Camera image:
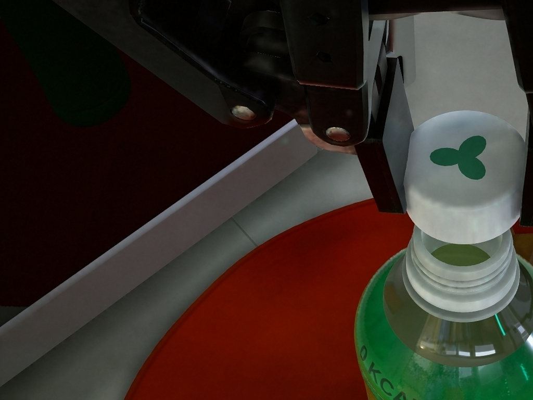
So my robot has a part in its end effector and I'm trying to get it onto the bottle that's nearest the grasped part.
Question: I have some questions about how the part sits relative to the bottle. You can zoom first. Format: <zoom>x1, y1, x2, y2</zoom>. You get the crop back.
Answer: <zoom>333, 110, 533, 310</zoom>
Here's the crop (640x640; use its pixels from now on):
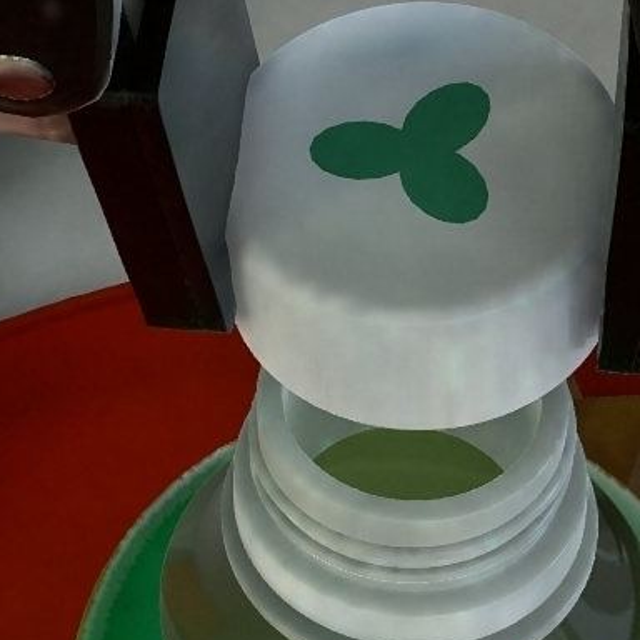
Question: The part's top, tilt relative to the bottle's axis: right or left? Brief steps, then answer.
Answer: Lower end at [418, 270]
10 mm back along its center line: [415, 199]
If it were straight, that would be at [421, 189]
The difference has a component of 5.8 px left
At about 13.53 px/mm, that's 5.8 / 13.53 = 0.4 mm
Its top leans asin(0.4 / 10) = 2° that way, so its lower end points right
Final answer: Left
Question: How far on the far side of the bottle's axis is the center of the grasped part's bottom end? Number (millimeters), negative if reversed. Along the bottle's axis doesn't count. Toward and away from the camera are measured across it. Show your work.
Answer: Lower end at [418, 270], bottle at [410, 392]
Gap along the axis ≈ 11.9 mm
Pushed straight on, it lands at [414, 357]
Its miss has a component of 34.8 px to the far side
Scale that way ≈ 9.64 px/mm
Offset = 34.8 / 9.64 = 3.6 mm
Final answer: 3.6
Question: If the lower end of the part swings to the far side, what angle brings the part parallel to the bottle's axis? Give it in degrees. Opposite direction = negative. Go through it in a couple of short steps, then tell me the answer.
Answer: Lower end at [418, 270]
10 mm back along its center line: [415, 199]
If it were straight, that would be at [421, 189]
The difference has a component of 9.6 px to the near side
At about 9.93 px/mm, that's 9.6 / 9.93 = 1.0 mm
Its top leans asin(1.0 / 10) = 6° that way, so its lower end points to the far side
Final answer: -6
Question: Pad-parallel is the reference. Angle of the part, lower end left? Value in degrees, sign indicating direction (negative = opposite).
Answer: 0
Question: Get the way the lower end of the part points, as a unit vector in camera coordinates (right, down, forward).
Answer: [0.25, 0.54, 0.80]
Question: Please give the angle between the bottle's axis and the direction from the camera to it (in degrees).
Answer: 35
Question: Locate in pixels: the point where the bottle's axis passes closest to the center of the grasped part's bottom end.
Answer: [413, 305]
